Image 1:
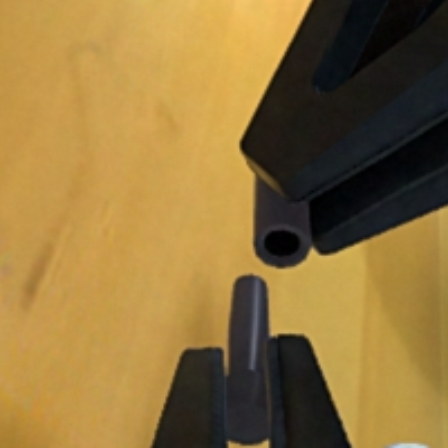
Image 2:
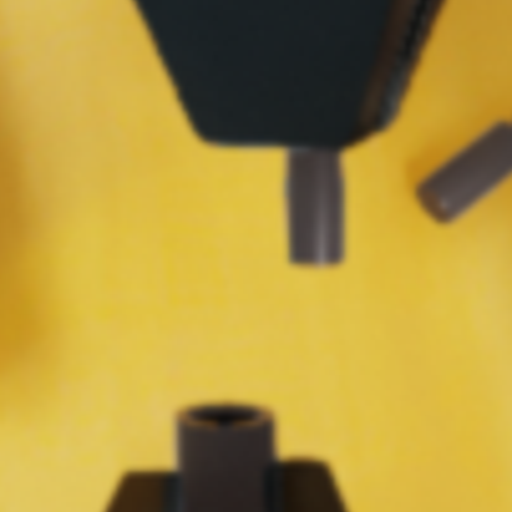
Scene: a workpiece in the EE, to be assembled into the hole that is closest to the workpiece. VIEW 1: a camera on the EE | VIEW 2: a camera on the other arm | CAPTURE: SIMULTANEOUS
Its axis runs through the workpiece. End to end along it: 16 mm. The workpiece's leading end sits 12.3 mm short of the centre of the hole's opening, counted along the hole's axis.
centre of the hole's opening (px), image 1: (281, 246)
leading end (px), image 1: (250, 287)
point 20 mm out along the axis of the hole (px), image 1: (284, 391)
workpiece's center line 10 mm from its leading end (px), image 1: (247, 367)
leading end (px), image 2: (316, 263)
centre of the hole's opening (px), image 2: (224, 414)
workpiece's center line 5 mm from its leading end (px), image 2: (314, 204)
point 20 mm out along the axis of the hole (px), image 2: (219, 173)
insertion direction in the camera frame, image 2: [0.02, 0.99, -0.10]
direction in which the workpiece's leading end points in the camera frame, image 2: [0.02, 0.99, -0.11]
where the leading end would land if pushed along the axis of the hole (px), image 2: (321, 411)
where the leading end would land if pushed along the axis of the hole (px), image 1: (252, 208)
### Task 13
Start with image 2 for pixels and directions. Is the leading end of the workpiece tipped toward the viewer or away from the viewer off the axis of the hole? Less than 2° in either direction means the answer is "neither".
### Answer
neither
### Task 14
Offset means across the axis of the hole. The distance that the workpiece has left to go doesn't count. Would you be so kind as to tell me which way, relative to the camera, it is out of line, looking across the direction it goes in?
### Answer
Away from the camera
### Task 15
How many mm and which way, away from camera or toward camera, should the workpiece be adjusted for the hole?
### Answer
1.1 mm toward the camera.
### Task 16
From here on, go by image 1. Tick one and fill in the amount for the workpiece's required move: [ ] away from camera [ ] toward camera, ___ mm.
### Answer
Away from camera, 6.9 mm
